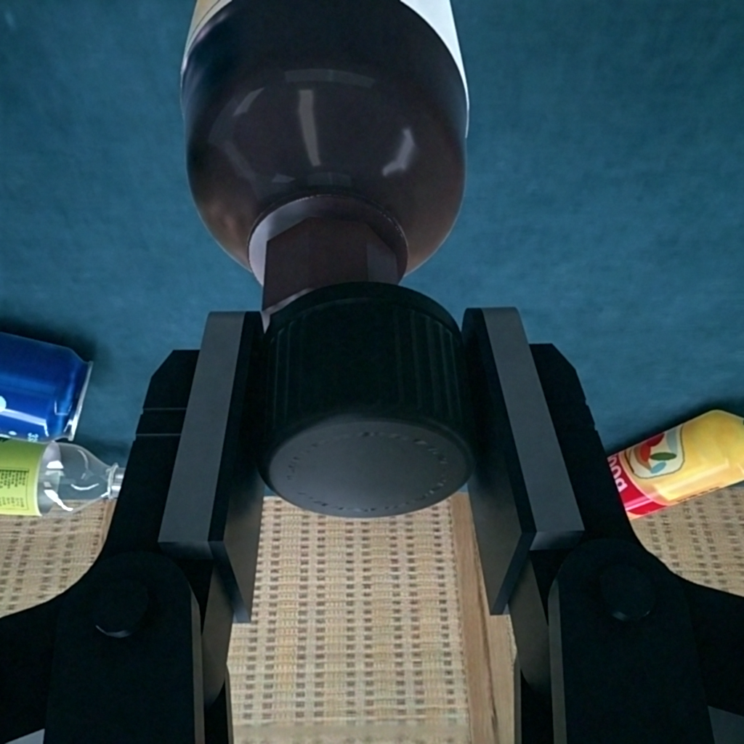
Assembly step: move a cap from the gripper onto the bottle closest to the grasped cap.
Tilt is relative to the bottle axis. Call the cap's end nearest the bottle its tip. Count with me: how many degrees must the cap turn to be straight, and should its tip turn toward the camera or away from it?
3 degrees, toward the camera.

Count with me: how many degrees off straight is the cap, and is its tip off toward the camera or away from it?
3 degrees, away from the camera.

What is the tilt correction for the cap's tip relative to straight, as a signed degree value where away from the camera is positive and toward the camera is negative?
-3°

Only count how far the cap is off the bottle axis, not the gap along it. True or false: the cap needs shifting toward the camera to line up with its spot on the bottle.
False

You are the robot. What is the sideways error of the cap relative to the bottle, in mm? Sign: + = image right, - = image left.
+5.4 mm

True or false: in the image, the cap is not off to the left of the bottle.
True

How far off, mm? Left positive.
-5.4 mm
